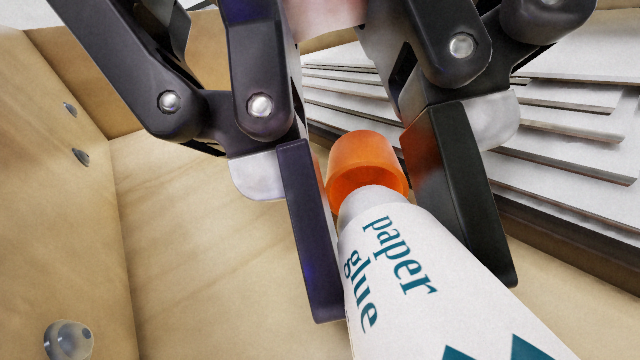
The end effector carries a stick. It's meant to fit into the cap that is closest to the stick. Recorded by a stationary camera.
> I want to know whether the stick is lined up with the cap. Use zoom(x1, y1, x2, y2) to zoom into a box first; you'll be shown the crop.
zoom(220, 10, 570, 360)
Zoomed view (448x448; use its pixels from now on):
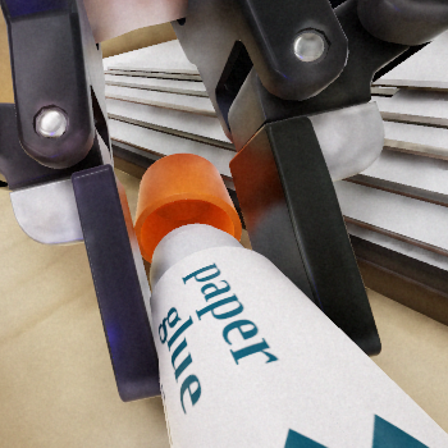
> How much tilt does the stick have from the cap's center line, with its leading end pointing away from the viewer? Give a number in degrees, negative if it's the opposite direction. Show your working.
If it were straight, the stick would be seen about 47° from end-on
It's seen about 34° from end-on
Its rear end leans 47 - 34 = 13° toward the viewer, so its leading end points away from the viewer
So: +13
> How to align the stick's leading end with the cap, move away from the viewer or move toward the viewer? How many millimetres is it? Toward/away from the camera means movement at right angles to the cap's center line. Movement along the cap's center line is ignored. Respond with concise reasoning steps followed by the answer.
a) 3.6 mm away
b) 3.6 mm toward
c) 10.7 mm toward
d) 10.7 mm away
Leading end at (192, 261), cap at (186, 237)
Gap along the axis ≈ 5.3 mm
Pushed straight in, it lands at (190, 247)
Its miss has a component of 10.0 px away from the viewer
Scale that way ≈ 2.8 px/mm
Offset = 10.0 / 2.8 = 3.6 mm
So: b
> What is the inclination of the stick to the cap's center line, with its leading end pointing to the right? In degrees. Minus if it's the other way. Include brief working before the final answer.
Leading end at (192, 261)
30 mm back along its center line: (244, 362)
If it were straight, that would be at (211, 392)
The difference has a component of 36.1 px to the right
At about 6.52 px/mm, that's 36.1 / 6.52 = 5.5 mm
Its rear end leans asin(5.5 / 30) = 11° that way, so its leading end points to the left
So: -11
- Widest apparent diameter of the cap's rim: 95 px
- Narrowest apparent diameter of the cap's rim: 70 px
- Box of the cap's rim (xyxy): [140, 199, 234, 269]
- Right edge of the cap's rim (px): (234, 231)
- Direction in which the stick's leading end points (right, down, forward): [-0.05, -0.37, 0.93]
